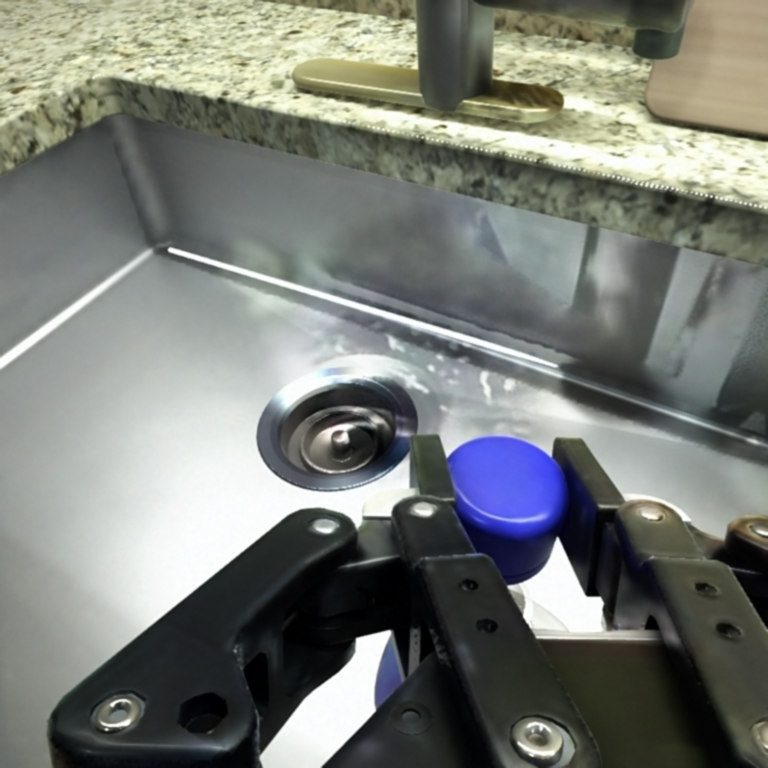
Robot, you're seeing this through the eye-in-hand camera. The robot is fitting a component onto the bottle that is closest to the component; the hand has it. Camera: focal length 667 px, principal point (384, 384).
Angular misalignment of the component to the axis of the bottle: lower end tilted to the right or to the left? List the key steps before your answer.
Lower end at (492, 533)
20 mm back along its center line: (504, 483)
If it were straight, that would be at (496, 487)
The difference has a component of 7.9 px to the right
At about 4.39 px/mm, that's 7.9 / 4.39 = 1.8 mm
Its back end leans asin(1.8 / 20) = 5° that way, so its lower end points to the left
Final answer: Left

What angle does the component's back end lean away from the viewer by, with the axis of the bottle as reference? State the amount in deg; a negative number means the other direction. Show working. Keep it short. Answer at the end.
If it were straight, the component would be seen about 31° from end-on
It's seen about 36° from end-on
Its back end leans 36 - 31 = 5° away from the viewer, so its lower end points toward the viewer
Final answer: 5

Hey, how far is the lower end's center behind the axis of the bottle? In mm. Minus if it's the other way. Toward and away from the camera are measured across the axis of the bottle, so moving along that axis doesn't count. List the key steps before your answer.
Lower end at (492, 533), bottle at (486, 601)
Gap along the axis ≈ 31.7 mm
Pushed straight on, it lands at (488, 592)
Its miss has a component of 9.0 px away from the viewer
Scale that way ≈ 3.28 px/mm
Offset = 9.0 / 3.28 = 2.7 mm
Final answer: 2.7
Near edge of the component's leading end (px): (489, 585)
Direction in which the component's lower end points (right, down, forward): [-0.03, 0.73, 0.68]
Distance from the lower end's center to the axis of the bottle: 2.7 mm
